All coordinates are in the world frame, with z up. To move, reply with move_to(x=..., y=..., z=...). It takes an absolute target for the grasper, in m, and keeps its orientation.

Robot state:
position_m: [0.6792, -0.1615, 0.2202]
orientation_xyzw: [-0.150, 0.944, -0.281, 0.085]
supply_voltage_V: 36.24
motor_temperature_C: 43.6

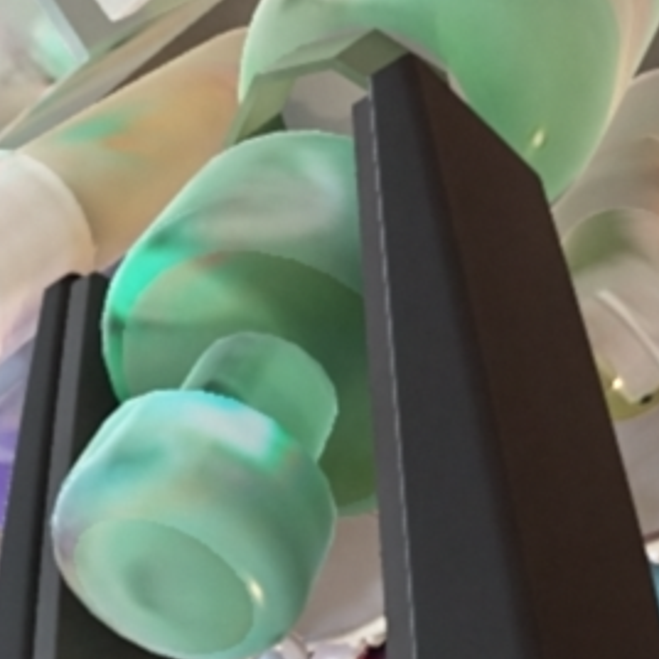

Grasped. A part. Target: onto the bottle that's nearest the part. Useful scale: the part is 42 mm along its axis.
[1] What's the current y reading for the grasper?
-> -0.1615 m
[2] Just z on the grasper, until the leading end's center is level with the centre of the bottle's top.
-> move_to(x=0.6792, y=-0.1615, z=0.1952)
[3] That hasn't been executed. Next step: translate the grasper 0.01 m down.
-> move_to(x=0.6792, y=-0.1615, z=0.2102)
